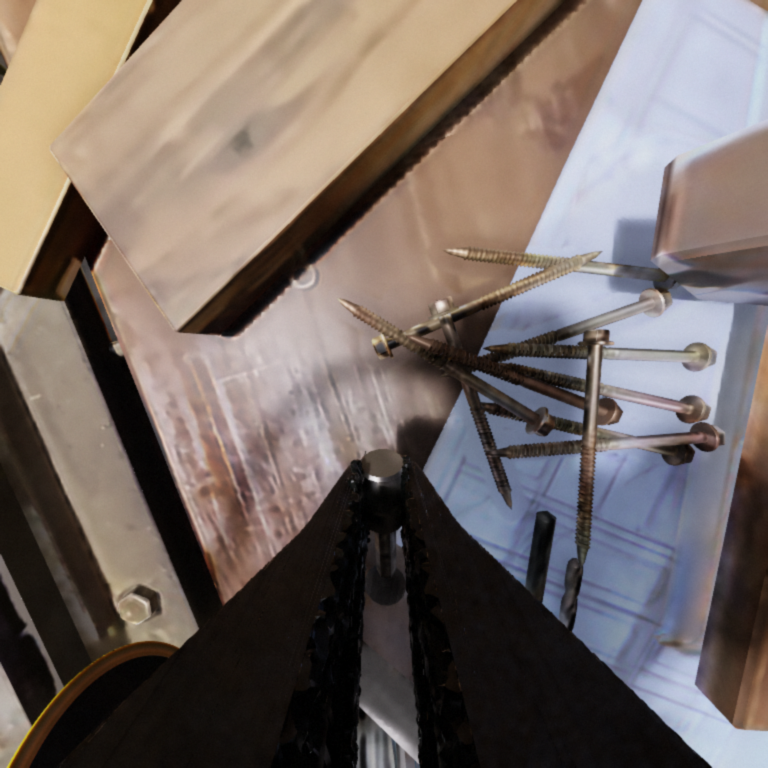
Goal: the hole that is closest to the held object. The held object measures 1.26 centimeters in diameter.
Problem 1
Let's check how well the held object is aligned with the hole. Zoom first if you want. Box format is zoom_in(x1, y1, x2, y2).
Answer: zoom_in(310, 440, 520, 650)
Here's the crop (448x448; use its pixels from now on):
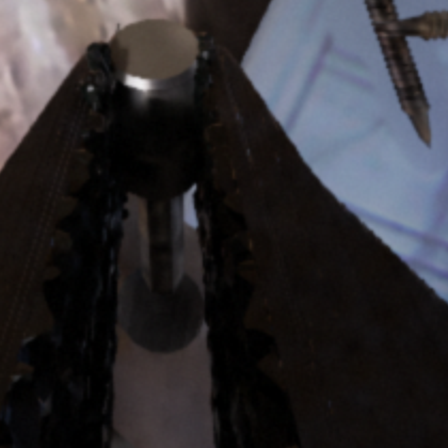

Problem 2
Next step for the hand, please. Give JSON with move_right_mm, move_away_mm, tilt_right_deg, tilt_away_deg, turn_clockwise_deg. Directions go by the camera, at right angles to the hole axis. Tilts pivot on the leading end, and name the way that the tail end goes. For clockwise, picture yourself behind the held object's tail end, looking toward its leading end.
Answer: {"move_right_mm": 0.3, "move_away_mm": -3.3, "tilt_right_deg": 7, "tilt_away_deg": 1, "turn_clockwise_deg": 0}

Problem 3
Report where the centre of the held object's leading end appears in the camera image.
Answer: (163, 278)

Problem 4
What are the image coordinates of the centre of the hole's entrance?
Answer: (160, 306)

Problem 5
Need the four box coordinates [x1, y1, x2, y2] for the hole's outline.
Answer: [116, 263, 204, 353]

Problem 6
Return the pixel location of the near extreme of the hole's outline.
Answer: (152, 352)

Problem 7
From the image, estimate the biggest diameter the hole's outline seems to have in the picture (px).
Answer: 92

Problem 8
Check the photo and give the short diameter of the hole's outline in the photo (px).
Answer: 85

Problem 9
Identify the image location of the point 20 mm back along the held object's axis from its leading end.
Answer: (160, 192)

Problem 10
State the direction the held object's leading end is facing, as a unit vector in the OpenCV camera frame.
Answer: [0.03, 0.87, 0.48]

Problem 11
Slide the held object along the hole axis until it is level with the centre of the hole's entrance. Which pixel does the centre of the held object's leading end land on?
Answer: (162, 284)

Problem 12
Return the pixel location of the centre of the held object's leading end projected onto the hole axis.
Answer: (162, 299)
